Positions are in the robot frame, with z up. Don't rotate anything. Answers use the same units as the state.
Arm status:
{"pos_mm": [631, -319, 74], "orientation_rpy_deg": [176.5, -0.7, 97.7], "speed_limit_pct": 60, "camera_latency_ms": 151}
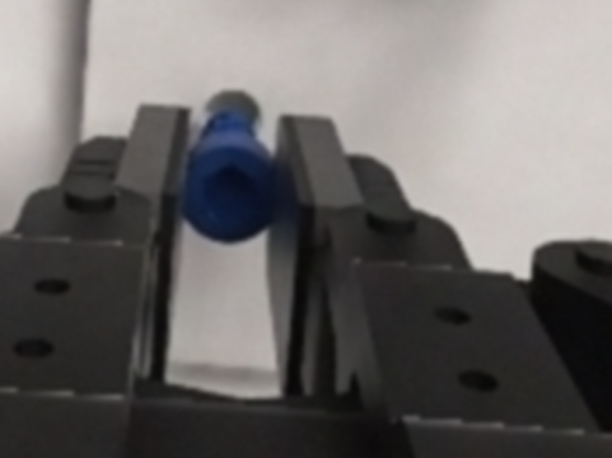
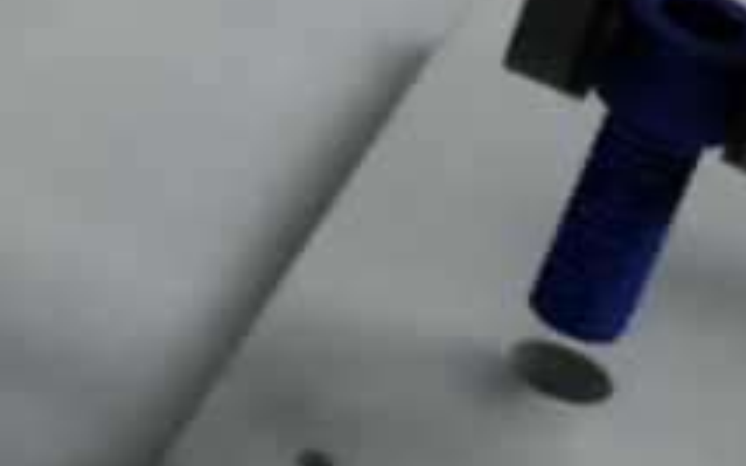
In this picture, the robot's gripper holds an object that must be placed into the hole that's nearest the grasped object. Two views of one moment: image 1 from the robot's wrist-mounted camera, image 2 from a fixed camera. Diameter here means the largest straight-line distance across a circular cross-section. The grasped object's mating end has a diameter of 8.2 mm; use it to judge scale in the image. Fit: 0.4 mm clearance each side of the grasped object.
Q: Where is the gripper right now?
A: [631, -319, 74]
